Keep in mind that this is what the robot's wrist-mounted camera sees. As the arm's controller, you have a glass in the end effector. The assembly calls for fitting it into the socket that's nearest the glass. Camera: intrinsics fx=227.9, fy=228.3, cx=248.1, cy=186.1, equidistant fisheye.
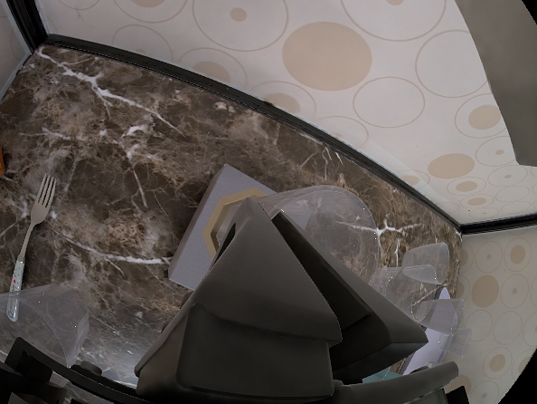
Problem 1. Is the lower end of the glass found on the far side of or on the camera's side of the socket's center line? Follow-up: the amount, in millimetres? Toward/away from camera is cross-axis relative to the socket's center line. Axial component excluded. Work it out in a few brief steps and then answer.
Leading end at (256, 237), socket at (252, 236)
Gap along the axis ≈ 8.8 mm
Pushed straight in, it lands at (252, 237)
Its miss has a component of 0.4 px towards the camera
Scale that way ≈ 1.09 px/mm
Offset = 0.4 / 1.09 = 0.4 mm
Answer: camera's side, 0.4 mm
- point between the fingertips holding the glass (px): (258, 216)
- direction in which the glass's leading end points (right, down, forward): [-0.31, 0.00, 0.95]
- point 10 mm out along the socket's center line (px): (257, 236)
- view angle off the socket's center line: 21°
